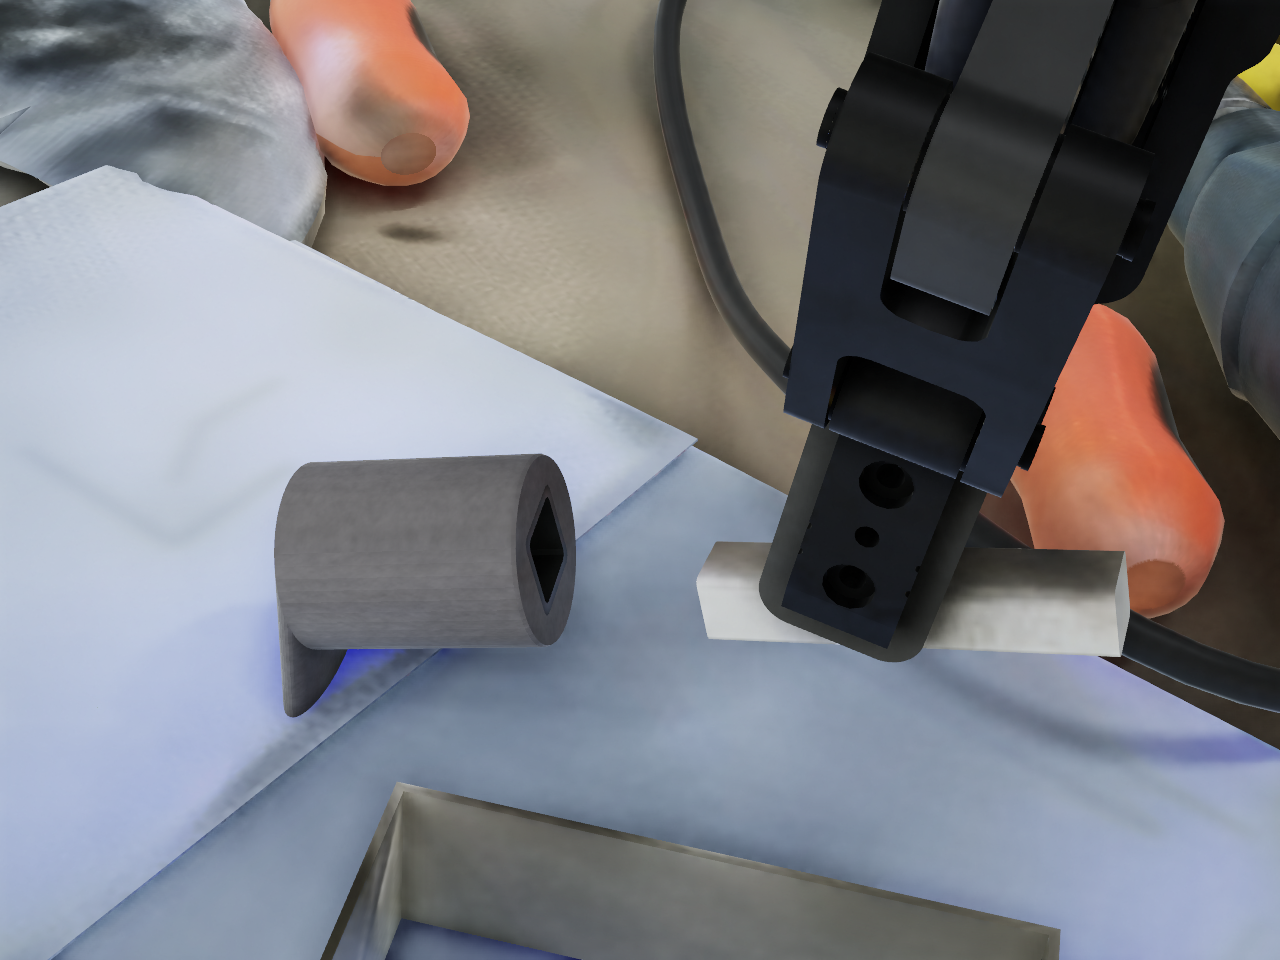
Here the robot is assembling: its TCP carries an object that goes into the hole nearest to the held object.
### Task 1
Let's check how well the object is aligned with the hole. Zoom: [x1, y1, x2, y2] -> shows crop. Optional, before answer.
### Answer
[390, 440, 740, 790]
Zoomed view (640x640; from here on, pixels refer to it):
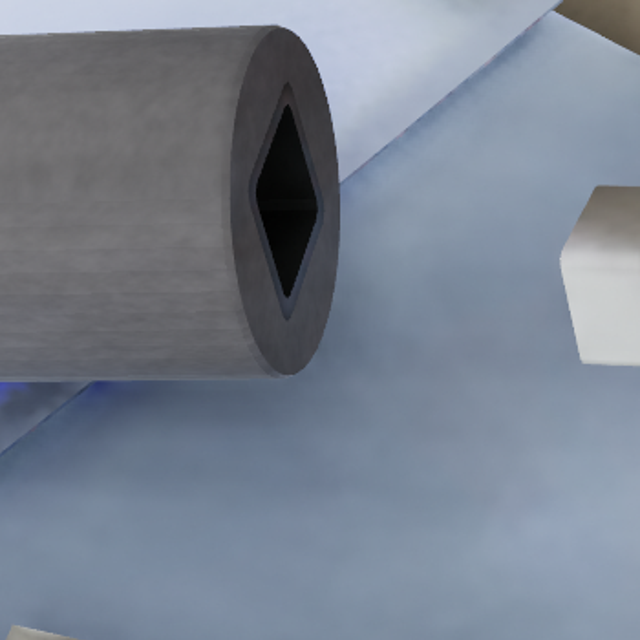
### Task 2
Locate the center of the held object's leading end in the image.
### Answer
(590, 274)
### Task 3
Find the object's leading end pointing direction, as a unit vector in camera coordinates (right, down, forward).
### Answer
[-0.93, -0.01, 0.38]
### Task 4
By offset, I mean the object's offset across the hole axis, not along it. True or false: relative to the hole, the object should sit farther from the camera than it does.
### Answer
True
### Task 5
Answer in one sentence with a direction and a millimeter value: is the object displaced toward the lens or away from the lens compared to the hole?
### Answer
It is displaced 5.1 mm toward the lens.
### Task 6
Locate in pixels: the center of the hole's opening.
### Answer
(287, 201)
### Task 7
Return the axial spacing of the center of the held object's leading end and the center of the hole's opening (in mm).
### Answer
25.2 mm
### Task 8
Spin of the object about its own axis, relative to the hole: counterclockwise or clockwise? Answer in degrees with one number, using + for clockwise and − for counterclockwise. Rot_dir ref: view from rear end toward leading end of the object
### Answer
+6
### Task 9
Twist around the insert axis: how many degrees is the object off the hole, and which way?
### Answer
6°, clockwise
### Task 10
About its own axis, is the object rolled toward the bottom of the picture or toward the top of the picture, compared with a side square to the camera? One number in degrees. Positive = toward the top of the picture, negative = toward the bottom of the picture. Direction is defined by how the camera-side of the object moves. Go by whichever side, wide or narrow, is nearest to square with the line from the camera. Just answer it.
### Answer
-36
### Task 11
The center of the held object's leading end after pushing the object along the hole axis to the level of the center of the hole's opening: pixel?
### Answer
(267, 279)
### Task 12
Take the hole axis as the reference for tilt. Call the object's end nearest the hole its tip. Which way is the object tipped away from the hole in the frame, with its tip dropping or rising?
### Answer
rising
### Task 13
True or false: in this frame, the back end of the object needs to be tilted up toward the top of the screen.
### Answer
True
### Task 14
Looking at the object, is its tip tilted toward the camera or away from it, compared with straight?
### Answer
away
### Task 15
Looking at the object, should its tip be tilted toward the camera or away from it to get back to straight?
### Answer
toward
